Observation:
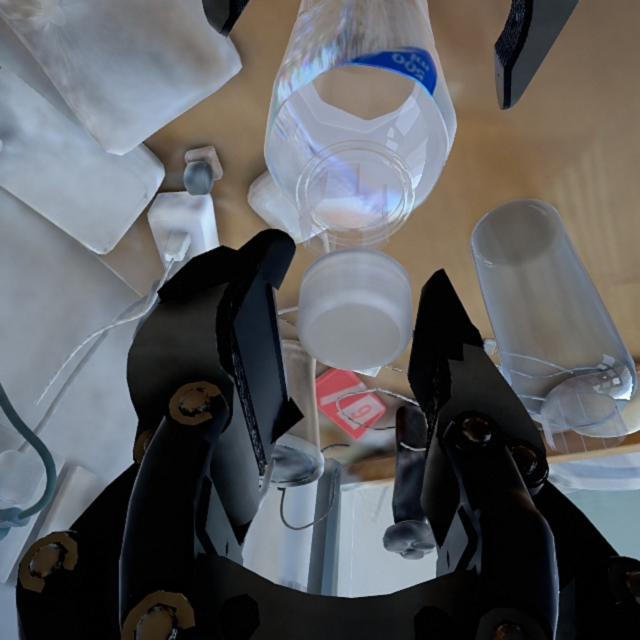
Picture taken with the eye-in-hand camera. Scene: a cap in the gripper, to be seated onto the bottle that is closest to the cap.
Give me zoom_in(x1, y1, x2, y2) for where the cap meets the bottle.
zoom_in(200, 180, 450, 430)
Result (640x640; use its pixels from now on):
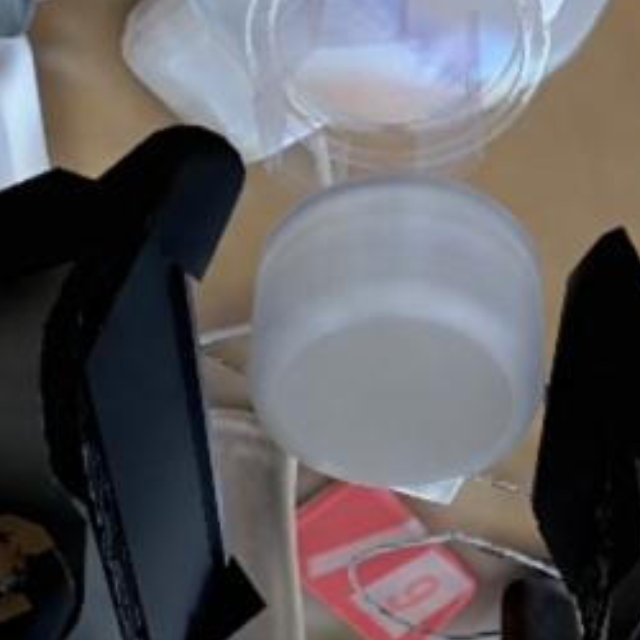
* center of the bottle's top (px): [368, 131]
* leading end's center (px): [397, 281]
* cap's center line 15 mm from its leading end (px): [394, 385]
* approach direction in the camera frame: [0.07, -0.73, 0.68]
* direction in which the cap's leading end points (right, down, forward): [0.07, -0.72, 0.69]
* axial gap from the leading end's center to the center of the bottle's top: 6.7 mm
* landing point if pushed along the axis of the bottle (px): [399, 239]
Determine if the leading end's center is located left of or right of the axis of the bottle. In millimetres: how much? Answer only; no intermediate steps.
right, 3.8 mm
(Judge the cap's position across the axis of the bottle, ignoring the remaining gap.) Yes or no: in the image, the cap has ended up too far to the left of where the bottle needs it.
No
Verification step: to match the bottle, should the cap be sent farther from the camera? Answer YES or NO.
NO
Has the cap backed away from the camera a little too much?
Yes
